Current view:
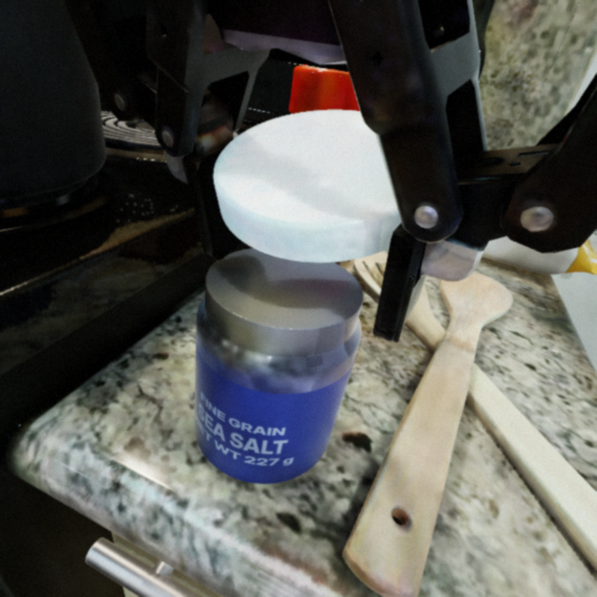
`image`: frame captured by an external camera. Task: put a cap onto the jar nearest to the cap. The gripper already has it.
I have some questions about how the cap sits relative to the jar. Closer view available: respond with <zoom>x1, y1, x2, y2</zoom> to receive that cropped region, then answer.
<zoom>110, 70, 450, 410</zoom>
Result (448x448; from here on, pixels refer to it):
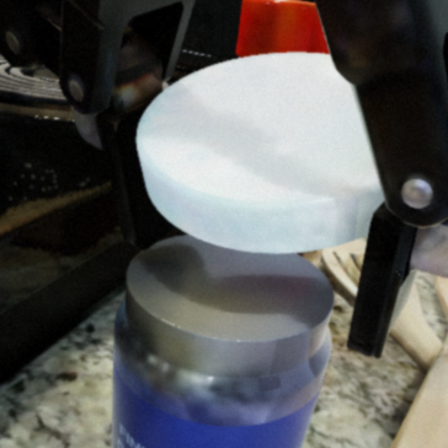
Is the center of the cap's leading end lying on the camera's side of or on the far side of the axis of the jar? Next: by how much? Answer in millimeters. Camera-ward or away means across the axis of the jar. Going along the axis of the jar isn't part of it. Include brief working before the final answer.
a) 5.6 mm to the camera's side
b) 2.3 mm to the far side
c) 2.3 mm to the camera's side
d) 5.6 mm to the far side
Leading end at (283, 158), jar at (232, 276)
Gap along the axis ≈ 35.5 mm
Pushed straight on, it lands at (260, 285)
Its miss has a component of 4.1 px towards the camera
Scale that way ≈ 1.79 px/mm
Offset = 4.1 / 1.79 = 2.3 mm
So: c
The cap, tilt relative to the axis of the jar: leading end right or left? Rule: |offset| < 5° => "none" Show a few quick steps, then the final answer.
Leading end at (283, 158)
10 mm back along its center line: (282, 119)
If it were straight, that would be at (290, 115)
The difference has a component of 7.9 px left
At about 4.45 px/mm, that's 7.9 / 4.45 = 1.8 mm
Its top leans asin(1.8 / 10) = 10° that way, so its leading end points right
So: right
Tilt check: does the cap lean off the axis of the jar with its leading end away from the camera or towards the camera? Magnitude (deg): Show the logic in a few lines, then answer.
If it were straight, the cap would be seen about 75° from end-on
It's seen about 57° from end-on
Its top leans 75 - 57 = 18° towards the camera, so its leading end points away from the camera
So: 18° away
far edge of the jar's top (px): (241, 234)
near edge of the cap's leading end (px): (281, 255)
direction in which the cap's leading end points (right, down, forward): [0.07, 0.65, 0.76]
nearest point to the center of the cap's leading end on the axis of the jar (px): (250, 150)
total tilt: 21°
